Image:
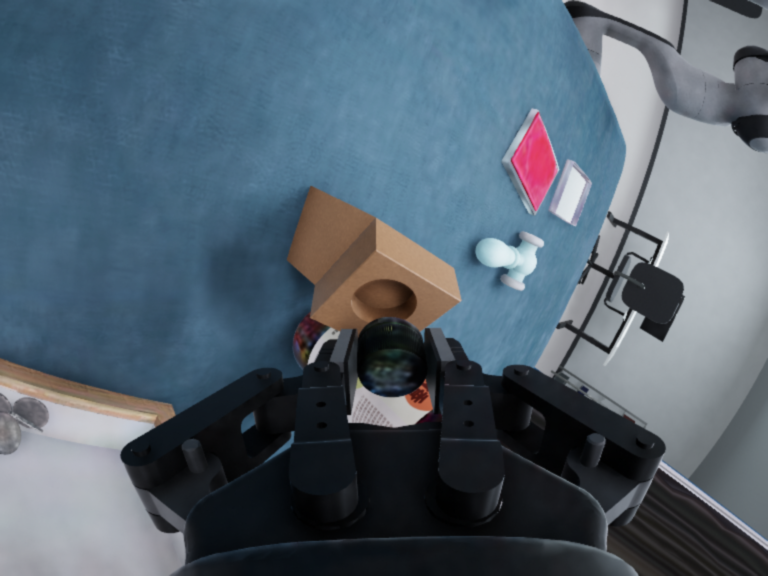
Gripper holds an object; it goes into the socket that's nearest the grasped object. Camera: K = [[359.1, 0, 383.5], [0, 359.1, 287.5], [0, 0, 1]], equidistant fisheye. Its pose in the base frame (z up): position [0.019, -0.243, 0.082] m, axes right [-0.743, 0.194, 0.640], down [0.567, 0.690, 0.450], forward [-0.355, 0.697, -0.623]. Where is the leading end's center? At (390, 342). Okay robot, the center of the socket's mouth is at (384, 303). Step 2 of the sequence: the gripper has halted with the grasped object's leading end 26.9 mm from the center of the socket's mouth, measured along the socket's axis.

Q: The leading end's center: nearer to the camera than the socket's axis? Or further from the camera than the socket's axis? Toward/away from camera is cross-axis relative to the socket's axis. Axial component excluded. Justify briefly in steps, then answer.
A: Leading end at (390, 342), socket at (384, 303)
Gap along the axis ≈ 26.9 mm
Pushed straight in, it lands at (388, 298)
Its miss has a component of 4.7 px nearer to the camera
Scale that way ≈ 1.35 px/mm
Offset = 4.7 / 1.35 = 3.5 mm
Final answer: nearer
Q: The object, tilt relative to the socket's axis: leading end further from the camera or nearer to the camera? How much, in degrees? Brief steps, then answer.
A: If it were straight, the object would be seen about 54° from end-on
It's seen about 42° from end-on
Its back end leans 54 - 42 = 12° nearer to the camera, so its leading end points further from the camera
Final answer: further, 12°
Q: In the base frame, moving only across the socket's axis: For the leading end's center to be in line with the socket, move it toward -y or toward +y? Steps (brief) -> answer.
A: Move to the right ≈ -2.3 mm, along [-0.76, 0.16, 0.63]
Move further from the camera ≈ 3.5 mm, along [0.13, 0.99, -0.10]
y: -2.3 × 0.16 + 3.5 × 0.99 = 3.1 mm
Final answer: +y
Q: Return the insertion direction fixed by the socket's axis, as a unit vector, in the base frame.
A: [-0.64, 0.00, -0.77]
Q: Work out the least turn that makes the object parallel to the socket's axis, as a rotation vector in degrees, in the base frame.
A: [-9, 3, 7]
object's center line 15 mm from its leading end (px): (391, 366)
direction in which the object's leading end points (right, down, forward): [-0.03, -0.55, 0.83]
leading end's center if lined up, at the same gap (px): (385, 347)
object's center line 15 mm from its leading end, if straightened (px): (391, 370)
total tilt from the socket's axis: 12°
